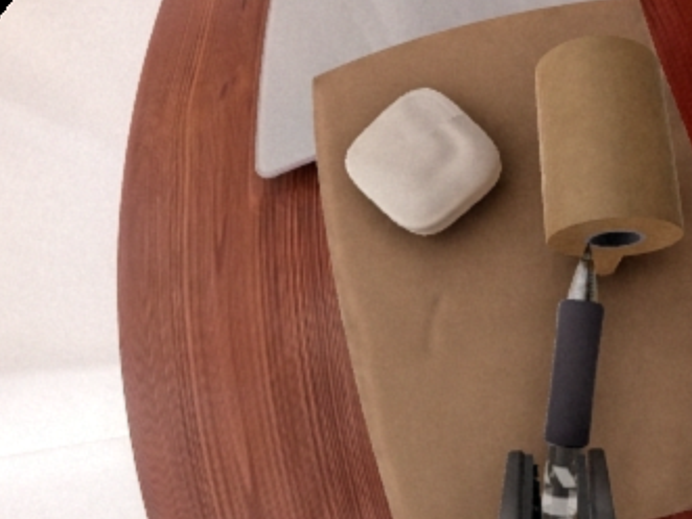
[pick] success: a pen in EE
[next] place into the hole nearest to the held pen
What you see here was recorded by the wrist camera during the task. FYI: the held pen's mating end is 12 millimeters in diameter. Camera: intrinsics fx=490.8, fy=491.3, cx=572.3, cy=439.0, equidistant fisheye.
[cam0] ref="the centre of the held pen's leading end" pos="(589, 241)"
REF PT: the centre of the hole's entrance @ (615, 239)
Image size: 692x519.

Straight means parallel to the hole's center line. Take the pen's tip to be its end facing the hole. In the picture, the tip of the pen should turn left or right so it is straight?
left

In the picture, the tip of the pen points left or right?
right

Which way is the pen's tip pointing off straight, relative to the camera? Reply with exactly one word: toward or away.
toward

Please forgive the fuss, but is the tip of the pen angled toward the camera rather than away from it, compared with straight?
Yes
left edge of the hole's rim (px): (589, 241)
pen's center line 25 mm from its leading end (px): (578, 336)
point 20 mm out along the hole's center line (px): (621, 313)
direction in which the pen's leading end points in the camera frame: [0.11, -0.98, -0.18]
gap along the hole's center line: 0.6 mm
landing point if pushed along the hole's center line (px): (588, 239)
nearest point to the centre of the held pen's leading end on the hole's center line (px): (615, 241)
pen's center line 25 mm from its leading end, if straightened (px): (596, 336)
